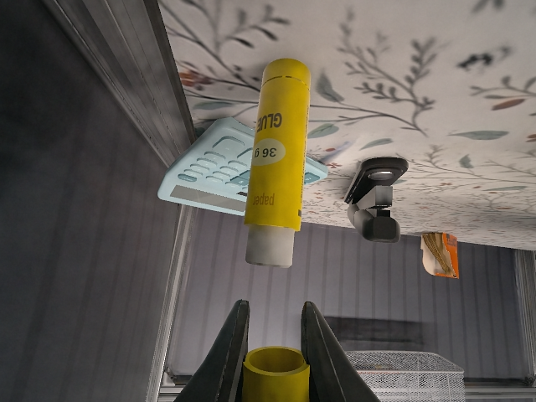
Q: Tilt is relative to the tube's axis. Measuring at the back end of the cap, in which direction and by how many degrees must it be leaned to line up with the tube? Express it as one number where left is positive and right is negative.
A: +6°

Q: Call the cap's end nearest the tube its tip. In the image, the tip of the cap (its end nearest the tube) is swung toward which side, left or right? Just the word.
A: left

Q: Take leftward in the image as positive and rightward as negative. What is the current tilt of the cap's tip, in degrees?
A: 6°

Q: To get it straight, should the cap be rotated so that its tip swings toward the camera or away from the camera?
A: Toward the camera

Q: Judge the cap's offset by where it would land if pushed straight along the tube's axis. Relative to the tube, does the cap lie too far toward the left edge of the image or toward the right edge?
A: It lies too far toward the right edge.
